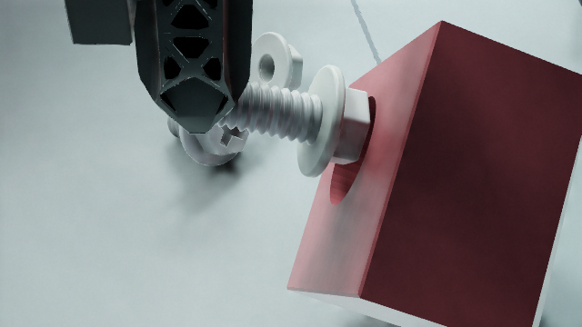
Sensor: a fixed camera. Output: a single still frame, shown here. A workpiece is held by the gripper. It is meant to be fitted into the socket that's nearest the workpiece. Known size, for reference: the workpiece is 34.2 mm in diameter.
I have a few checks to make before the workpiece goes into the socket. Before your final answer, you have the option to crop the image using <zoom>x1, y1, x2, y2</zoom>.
<zoom>110, 10, 410, 310</zoom>
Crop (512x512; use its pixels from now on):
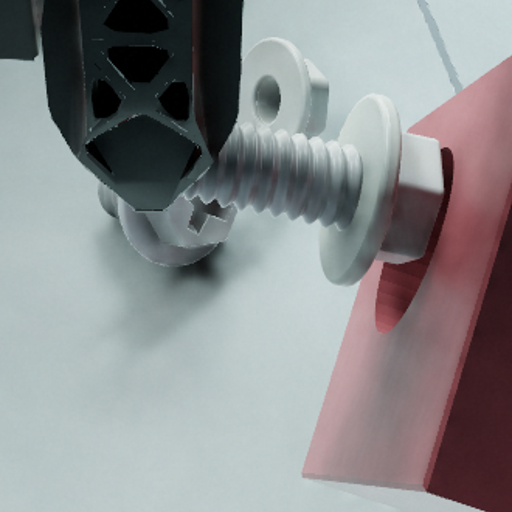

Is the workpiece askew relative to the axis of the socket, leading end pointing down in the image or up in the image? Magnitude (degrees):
up, 8 deg

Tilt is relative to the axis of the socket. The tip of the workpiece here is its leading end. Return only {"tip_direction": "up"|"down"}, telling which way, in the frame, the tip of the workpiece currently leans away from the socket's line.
{"tip_direction": "up"}

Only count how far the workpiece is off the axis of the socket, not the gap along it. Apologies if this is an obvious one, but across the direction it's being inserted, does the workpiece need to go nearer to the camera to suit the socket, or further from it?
further

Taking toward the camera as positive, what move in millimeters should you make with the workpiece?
-6.1 mm

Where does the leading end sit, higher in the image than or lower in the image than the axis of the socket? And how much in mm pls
higher, 6.7 mm

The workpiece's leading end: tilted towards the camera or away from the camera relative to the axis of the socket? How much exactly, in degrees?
away, 7 deg

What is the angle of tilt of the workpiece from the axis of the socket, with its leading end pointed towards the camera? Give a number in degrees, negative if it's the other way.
-7

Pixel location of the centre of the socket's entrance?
[412, 240]

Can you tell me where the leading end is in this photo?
[422, 203]

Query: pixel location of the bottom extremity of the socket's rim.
[379, 333]

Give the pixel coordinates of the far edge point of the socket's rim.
[393, 232]

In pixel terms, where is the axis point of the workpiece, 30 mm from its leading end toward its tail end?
[260, 169]

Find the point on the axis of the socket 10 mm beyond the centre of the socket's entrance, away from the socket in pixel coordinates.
[362, 222]

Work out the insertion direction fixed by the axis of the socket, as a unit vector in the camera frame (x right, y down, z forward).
[0.93, 0.33, 0.17]

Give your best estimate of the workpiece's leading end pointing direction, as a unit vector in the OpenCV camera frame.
[0.94, 0.18, 0.27]

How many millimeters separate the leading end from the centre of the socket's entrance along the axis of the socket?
2.1 mm

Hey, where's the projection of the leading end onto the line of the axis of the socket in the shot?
[402, 236]

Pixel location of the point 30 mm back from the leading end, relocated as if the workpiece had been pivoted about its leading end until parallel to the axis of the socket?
[263, 146]

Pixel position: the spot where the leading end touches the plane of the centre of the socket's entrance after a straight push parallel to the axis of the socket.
[433, 207]
